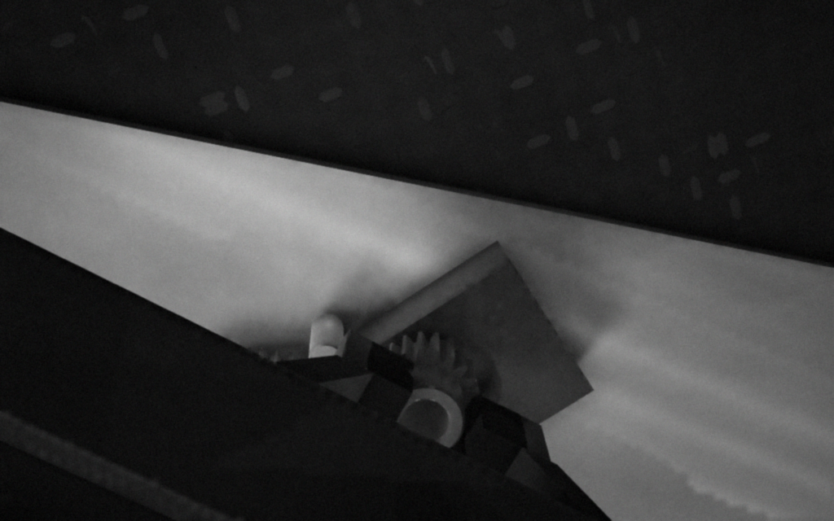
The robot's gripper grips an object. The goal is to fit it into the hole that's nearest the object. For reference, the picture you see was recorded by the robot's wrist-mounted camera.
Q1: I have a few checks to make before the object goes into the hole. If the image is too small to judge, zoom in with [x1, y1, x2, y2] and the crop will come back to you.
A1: [250, 210, 560, 520]
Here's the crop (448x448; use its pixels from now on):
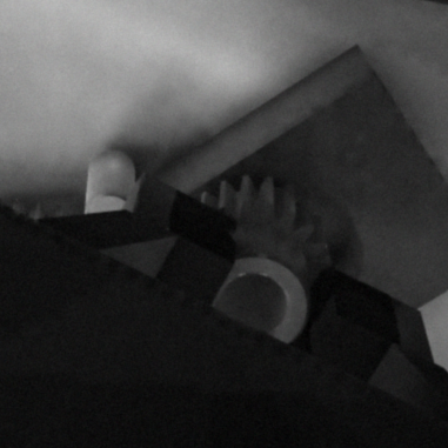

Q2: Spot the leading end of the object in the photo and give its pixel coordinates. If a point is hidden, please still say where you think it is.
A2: (253, 244)

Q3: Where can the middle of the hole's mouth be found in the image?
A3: (286, 258)

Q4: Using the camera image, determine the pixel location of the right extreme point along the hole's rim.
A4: (362, 239)

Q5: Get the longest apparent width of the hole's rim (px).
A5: 156 px

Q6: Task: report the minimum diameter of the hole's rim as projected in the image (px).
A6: 140 px

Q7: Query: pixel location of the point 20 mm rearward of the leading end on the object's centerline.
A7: (253, 305)

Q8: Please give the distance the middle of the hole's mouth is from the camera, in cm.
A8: 19.3 cm

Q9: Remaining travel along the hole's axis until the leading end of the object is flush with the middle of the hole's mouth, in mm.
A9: 2.8 mm

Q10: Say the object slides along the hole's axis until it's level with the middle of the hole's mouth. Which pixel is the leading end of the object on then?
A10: (251, 237)

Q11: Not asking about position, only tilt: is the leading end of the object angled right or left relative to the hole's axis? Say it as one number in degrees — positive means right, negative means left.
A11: 5

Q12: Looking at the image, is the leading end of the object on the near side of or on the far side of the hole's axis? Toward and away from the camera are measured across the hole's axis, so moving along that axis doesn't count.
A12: near side

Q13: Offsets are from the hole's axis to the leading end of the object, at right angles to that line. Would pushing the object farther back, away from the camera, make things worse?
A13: No
